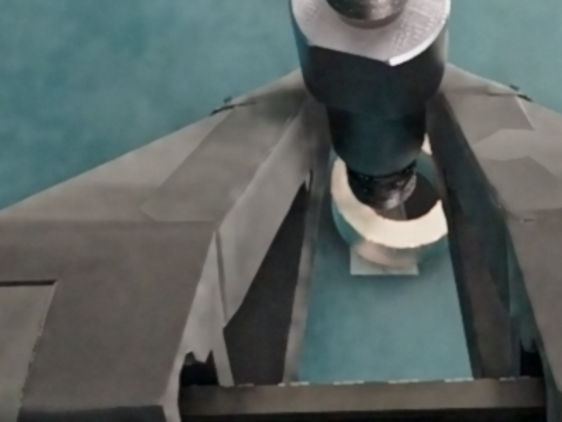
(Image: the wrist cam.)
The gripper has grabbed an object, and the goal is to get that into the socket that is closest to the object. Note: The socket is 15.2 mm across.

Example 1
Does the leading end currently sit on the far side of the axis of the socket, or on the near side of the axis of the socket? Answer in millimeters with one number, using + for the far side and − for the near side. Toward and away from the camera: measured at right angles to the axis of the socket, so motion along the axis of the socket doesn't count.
-4.0
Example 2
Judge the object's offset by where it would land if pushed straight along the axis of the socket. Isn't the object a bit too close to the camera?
Yes
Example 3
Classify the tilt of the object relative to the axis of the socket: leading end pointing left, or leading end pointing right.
Right
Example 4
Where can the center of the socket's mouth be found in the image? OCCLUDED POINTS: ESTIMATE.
[401, 182]
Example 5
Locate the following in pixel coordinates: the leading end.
[382, 182]
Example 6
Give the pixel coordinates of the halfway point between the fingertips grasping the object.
[377, 89]
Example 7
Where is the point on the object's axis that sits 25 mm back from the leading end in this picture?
[377, 113]
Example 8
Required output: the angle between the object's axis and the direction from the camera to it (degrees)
25
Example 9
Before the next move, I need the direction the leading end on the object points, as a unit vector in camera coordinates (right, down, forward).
[0.01, 0.44, 0.90]
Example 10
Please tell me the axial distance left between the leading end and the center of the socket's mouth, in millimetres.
7.8
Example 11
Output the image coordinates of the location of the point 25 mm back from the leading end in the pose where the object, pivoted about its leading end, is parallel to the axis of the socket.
[389, 114]
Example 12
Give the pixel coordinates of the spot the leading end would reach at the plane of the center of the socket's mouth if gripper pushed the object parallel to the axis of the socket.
[380, 200]
